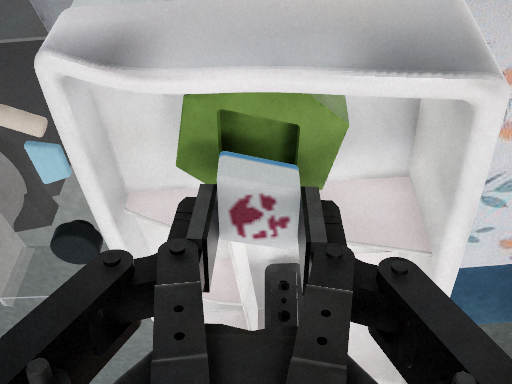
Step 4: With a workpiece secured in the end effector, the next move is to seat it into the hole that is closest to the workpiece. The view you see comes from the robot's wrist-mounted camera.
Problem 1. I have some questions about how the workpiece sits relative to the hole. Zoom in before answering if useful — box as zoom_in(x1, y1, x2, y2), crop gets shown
zoom_in(130, 60, 320, 250)
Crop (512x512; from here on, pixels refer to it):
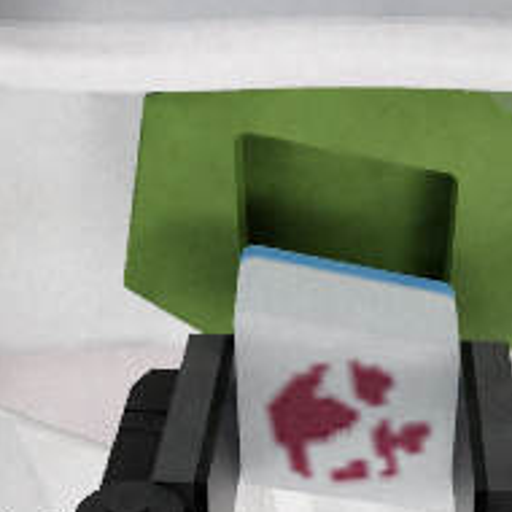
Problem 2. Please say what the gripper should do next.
Tilt the workpiece's rear end 9 degrees away from the camera, pivoting on its leading end. Shift the workpiece 0.8 mm left and 10.0 mm towards the camera. Then push it straight in.
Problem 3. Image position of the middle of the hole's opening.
(346, 236)
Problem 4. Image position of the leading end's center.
(347, 341)
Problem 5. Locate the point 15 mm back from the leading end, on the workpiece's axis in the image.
(347, 406)
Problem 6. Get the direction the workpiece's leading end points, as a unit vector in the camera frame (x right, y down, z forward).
[0.00, -0.62, 0.79]
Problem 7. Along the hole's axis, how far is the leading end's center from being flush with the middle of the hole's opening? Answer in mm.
12.0 mm
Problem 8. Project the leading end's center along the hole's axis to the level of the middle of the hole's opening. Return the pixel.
(349, 284)
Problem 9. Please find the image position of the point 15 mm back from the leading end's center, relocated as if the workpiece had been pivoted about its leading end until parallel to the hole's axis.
(344, 417)
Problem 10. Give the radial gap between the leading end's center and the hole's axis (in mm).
10.0 mm
